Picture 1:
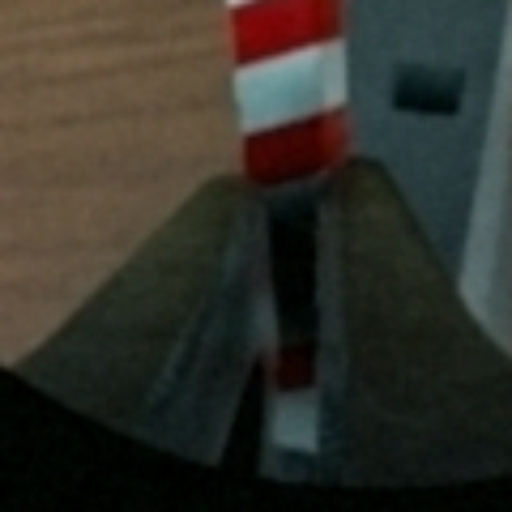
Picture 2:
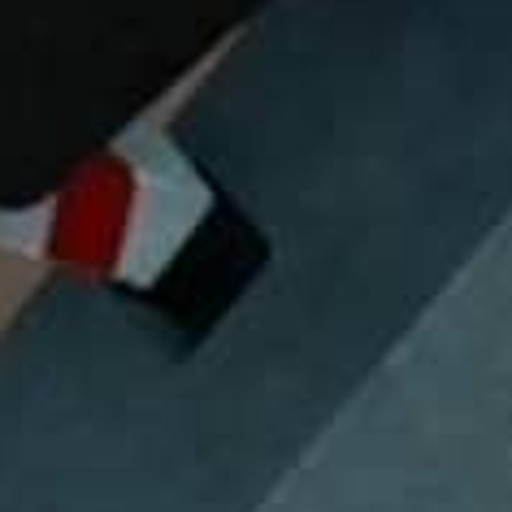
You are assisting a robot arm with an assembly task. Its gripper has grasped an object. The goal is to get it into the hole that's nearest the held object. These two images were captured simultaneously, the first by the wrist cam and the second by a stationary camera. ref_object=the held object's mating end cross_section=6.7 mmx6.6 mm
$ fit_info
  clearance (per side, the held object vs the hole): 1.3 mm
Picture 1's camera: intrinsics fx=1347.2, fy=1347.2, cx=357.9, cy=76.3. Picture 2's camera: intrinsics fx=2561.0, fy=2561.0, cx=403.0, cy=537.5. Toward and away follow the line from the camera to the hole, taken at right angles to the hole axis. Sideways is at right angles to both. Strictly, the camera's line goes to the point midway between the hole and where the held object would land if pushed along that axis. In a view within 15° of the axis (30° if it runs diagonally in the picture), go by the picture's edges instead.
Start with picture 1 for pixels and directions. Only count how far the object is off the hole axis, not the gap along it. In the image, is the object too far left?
Yes
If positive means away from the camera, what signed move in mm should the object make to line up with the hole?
+2 mm
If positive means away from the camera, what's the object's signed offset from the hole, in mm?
-2 mm
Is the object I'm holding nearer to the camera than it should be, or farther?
It's nearer than it should be.
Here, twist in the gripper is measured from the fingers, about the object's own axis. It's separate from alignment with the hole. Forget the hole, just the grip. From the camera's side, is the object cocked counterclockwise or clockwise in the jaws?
clockwise
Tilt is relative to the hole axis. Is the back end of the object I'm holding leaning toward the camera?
No.
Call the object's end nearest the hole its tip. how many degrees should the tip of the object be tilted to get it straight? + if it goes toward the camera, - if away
-7°
